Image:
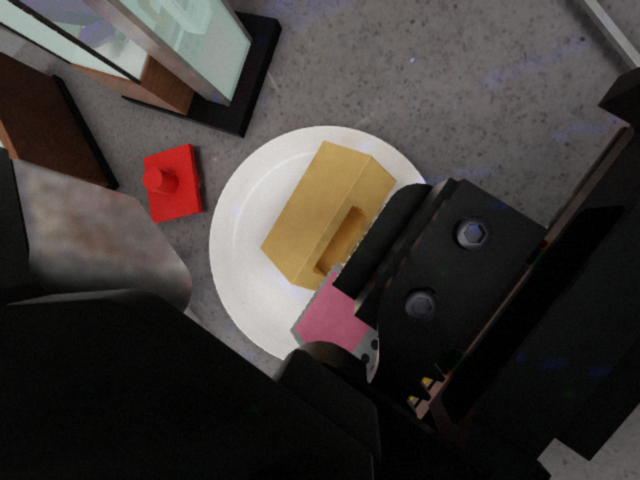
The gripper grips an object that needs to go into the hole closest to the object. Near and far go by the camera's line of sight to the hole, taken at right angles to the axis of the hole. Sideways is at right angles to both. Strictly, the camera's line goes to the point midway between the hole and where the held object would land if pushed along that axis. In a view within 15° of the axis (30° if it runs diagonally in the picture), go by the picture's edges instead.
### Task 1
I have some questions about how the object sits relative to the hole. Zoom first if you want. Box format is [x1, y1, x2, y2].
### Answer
[170, 180, 400, 410]
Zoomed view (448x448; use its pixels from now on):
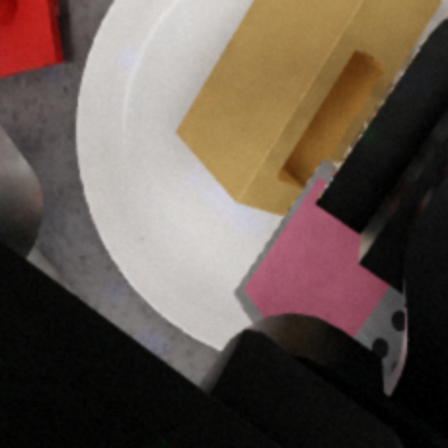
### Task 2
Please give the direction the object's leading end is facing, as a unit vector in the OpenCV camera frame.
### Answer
[-0.53, -0.45, 0.72]
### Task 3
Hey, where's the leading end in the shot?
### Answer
(291, 230)
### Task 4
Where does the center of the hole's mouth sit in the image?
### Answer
(331, 121)
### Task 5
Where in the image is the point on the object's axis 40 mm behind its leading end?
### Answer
(376, 325)
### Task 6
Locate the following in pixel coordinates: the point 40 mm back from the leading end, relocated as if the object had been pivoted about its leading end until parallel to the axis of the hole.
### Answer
(378, 323)
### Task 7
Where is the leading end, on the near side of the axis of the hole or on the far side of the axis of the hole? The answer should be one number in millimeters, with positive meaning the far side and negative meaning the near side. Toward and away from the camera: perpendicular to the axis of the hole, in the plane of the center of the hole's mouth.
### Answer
-5
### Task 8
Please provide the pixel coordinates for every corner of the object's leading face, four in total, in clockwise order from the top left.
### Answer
(321, 155), (352, 169), (265, 298), (228, 293)
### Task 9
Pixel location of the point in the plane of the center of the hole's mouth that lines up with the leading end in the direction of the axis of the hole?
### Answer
(256, 192)
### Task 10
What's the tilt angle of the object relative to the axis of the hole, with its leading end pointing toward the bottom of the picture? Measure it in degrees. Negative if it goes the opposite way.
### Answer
-1
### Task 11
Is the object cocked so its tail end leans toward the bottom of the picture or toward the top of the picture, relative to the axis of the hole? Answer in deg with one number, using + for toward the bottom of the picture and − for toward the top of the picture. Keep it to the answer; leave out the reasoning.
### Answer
1
